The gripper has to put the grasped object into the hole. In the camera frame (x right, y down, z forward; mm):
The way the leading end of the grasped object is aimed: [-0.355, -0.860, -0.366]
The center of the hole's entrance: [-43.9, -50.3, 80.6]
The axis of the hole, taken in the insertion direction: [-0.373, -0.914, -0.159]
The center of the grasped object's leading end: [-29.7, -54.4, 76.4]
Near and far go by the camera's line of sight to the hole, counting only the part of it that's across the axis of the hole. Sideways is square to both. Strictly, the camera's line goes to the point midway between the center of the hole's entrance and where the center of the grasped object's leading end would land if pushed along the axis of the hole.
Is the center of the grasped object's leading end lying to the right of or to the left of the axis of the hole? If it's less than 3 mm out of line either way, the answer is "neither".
Right
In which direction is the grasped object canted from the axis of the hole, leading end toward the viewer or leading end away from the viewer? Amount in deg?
12.1° toward
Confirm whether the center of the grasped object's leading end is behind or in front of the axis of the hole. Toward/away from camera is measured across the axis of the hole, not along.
In front
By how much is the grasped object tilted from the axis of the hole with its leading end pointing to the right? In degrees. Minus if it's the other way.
-2.2
